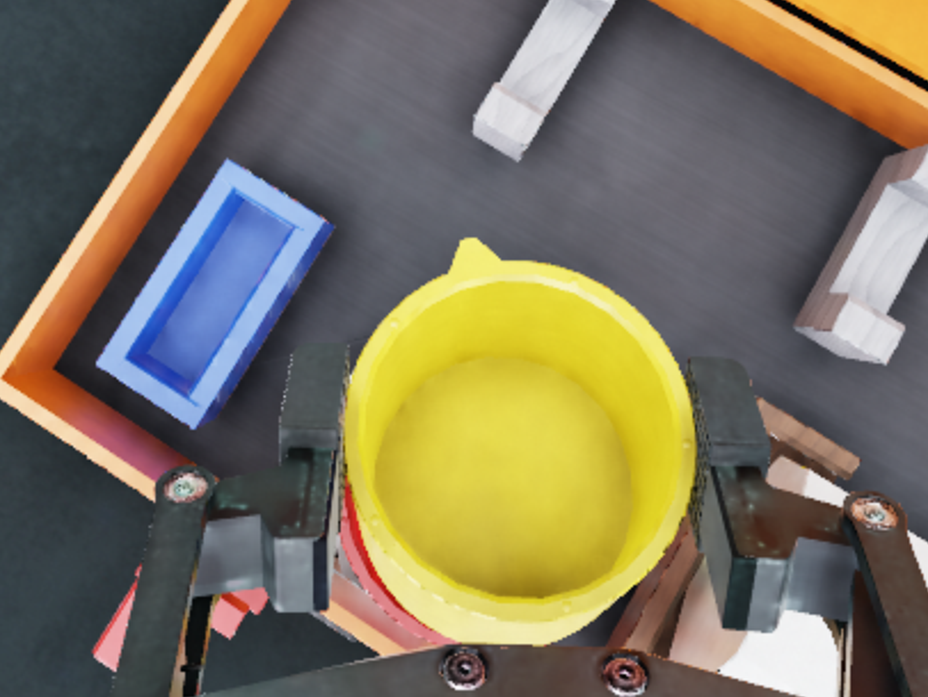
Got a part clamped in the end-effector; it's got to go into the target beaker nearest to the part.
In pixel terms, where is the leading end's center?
[501, 489]
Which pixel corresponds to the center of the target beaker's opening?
[488, 488]
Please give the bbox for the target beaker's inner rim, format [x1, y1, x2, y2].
[349, 342, 629, 638]
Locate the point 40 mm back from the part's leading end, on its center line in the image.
[517, 433]
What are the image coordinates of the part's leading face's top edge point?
[496, 345]
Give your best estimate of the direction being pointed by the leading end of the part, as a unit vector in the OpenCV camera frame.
[0.00, 0.50, 0.87]
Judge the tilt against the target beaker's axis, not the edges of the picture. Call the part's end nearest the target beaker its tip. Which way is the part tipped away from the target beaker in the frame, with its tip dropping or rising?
dropping
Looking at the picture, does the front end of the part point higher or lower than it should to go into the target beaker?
lower
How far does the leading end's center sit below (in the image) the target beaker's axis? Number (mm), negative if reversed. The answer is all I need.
-2.6
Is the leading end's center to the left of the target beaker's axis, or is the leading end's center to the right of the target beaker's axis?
right
